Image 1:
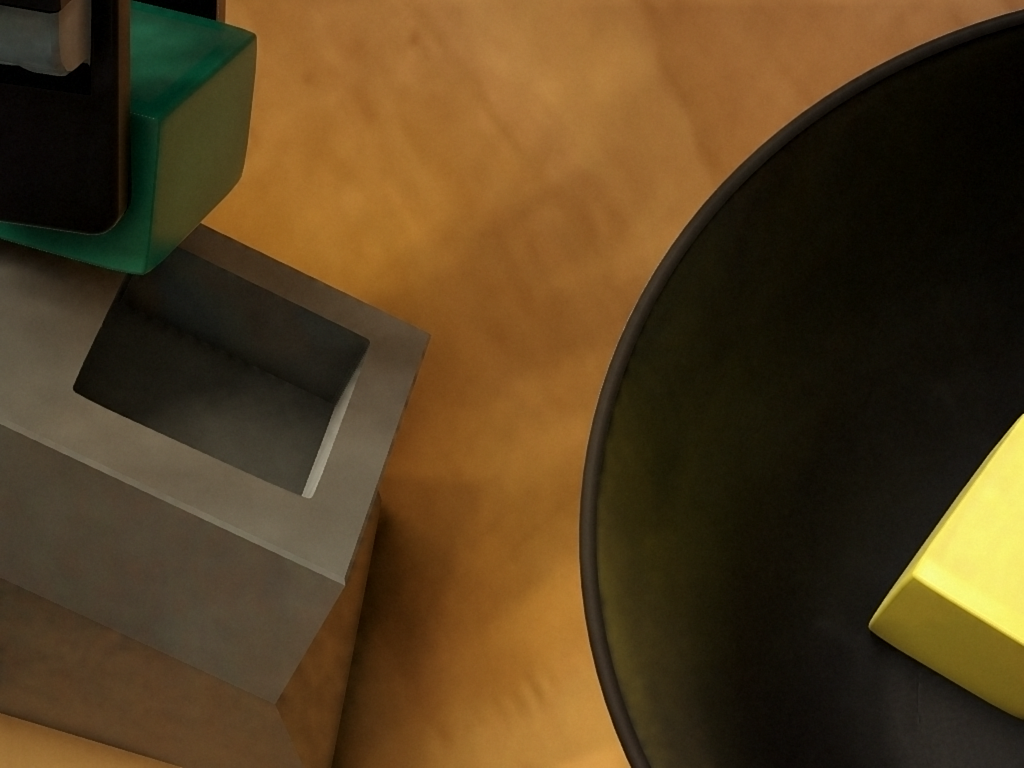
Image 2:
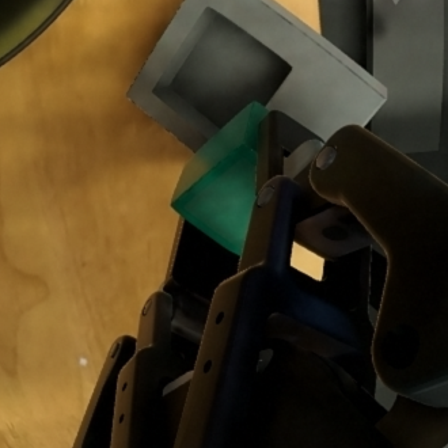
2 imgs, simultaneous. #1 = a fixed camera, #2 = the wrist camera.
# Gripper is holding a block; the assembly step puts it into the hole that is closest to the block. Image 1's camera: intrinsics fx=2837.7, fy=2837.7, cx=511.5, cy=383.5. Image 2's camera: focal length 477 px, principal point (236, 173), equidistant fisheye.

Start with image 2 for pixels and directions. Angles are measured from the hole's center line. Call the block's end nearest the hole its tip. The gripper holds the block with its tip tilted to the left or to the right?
The tip is tilted to the left.
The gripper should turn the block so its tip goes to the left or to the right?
So the tip goes to the right.
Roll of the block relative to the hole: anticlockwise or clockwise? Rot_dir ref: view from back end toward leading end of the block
Clockwise
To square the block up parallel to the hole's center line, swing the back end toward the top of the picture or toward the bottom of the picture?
Up
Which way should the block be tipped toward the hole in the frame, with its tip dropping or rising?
dropping
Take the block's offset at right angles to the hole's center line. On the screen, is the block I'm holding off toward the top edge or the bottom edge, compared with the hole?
bottom
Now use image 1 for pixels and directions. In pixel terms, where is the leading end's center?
(90, 198)
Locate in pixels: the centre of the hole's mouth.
(226, 363)
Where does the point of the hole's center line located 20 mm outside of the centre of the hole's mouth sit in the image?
(276, 264)
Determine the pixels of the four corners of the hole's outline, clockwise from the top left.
(147, 231), (372, 339), (310, 504), (67, 389)
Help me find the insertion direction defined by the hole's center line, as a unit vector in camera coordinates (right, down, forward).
[-0.41, 0.68, 0.61]
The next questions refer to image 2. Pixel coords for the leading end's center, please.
(255, 162)
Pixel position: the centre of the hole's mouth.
(218, 80)
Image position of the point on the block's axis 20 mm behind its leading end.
(250, 199)
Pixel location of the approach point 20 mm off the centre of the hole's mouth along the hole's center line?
(196, 88)
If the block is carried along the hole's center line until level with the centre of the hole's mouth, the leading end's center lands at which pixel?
(260, 157)
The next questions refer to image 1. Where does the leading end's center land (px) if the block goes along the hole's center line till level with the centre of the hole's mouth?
(75, 231)
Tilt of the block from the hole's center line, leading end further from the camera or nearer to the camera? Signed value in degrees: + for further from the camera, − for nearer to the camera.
-7
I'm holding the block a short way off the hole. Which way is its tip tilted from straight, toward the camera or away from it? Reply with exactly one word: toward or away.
toward
